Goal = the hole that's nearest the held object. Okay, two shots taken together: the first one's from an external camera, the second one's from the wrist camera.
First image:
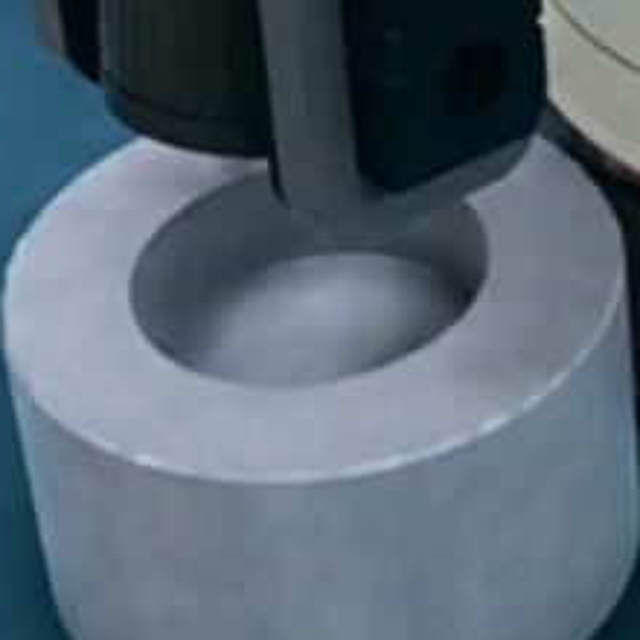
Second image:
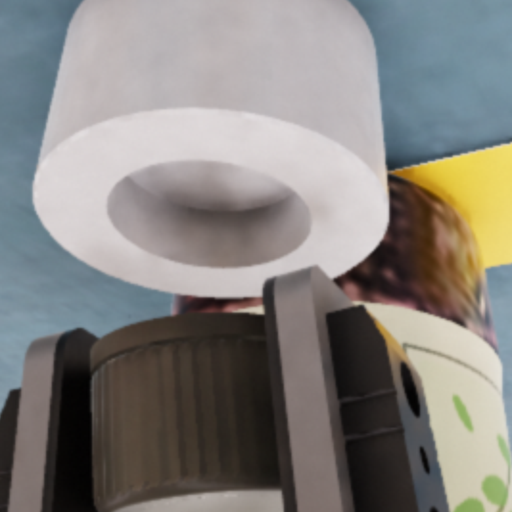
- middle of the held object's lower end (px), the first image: [279, 80]
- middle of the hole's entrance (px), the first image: [308, 268]
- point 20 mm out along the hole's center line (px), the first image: [284, 81]
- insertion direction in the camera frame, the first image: [0.11, 0.79, 0.60]
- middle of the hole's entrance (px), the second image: [208, 218]
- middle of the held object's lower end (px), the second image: [199, 347]
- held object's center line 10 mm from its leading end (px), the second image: [205, 425]
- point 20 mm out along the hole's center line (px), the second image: [200, 346]
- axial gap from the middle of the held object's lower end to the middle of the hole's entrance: 0.0204 m
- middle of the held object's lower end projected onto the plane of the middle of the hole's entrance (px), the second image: [208, 217]
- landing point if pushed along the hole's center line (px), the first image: [305, 270]
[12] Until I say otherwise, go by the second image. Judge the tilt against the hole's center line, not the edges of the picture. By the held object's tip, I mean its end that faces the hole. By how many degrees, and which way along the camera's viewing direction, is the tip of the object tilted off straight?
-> 6.6° toward the camera
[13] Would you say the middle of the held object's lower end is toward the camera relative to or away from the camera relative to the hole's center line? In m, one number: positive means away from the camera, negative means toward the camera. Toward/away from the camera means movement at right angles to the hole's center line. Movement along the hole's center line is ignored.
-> -0.0004
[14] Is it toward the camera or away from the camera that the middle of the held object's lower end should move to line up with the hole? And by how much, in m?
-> 0.0004 m away
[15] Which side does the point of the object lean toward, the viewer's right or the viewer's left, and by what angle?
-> The viewer's left, 8.8°
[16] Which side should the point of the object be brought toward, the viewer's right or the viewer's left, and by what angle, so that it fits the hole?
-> The viewer's right, 8.8°
